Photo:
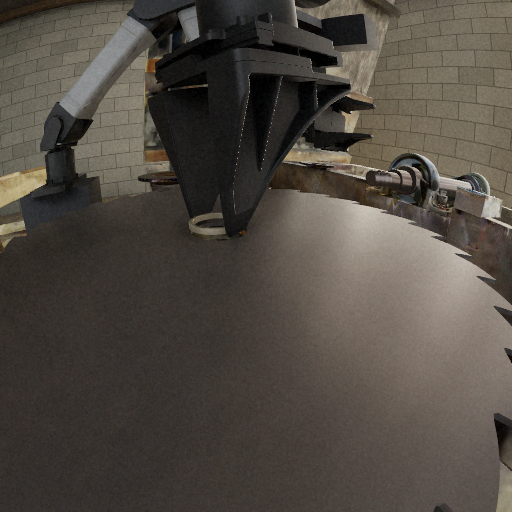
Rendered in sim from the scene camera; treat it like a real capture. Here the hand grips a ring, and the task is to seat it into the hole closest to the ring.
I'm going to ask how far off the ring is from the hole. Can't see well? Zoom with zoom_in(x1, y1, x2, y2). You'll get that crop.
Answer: zoom_in(160, 150, 280, 270)
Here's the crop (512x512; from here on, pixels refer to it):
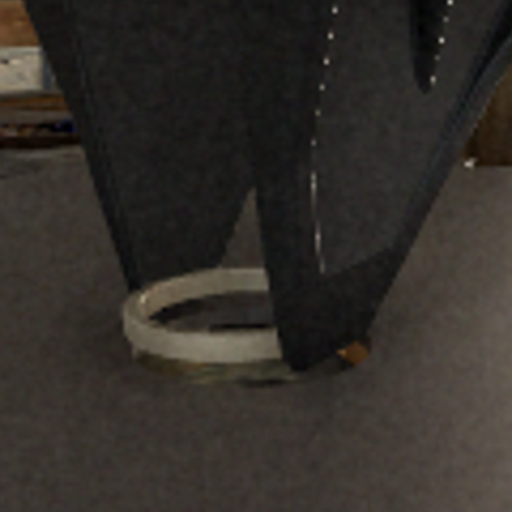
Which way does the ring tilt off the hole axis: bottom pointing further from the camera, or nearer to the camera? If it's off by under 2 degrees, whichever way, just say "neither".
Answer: neither
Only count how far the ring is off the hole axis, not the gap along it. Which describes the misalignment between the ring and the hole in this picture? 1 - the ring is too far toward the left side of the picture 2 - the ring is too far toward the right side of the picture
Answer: 1
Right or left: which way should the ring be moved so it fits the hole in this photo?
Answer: right
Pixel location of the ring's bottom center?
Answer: (240, 321)
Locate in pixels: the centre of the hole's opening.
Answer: (252, 344)
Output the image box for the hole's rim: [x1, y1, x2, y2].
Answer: [134, 308, 371, 387]
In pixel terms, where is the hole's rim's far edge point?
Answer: (251, 308)
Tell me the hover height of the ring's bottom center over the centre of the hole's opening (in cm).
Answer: 0.17 cm
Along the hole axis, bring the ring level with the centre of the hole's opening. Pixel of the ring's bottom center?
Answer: (240, 334)
